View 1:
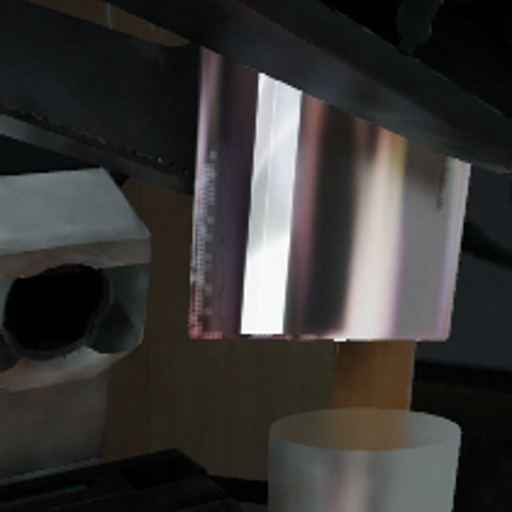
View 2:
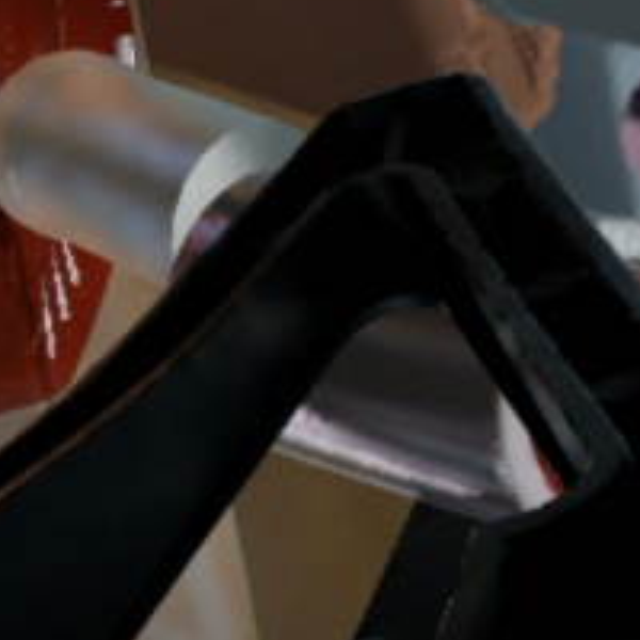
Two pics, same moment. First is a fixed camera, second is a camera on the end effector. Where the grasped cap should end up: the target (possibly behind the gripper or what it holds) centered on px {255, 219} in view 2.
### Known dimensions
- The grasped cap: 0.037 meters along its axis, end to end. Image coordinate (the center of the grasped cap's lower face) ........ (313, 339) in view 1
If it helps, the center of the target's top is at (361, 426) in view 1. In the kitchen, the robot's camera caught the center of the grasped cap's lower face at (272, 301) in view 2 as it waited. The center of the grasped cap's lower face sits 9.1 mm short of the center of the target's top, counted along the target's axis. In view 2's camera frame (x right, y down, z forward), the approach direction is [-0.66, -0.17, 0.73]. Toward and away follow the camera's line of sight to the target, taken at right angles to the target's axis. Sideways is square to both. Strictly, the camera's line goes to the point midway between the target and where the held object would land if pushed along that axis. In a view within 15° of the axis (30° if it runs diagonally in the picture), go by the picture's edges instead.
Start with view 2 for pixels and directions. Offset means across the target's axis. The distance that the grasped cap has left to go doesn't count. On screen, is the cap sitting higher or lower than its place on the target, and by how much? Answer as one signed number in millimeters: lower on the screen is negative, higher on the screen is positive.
-5.8 mm
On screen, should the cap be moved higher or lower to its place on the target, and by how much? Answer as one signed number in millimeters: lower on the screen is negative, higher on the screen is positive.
+5.8 mm
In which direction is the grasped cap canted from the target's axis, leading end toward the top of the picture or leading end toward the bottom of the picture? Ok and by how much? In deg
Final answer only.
8 deg down
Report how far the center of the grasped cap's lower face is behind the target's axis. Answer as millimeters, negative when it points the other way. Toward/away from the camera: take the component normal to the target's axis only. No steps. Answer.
-2.5
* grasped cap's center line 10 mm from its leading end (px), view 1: (322, 221)
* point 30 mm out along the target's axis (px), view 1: (385, 75)
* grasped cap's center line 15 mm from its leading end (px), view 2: (396, 331)
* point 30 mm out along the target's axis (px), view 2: (493, 321)
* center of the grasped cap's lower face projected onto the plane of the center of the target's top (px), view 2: (208, 270)
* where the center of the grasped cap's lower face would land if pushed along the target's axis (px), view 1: (309, 436)
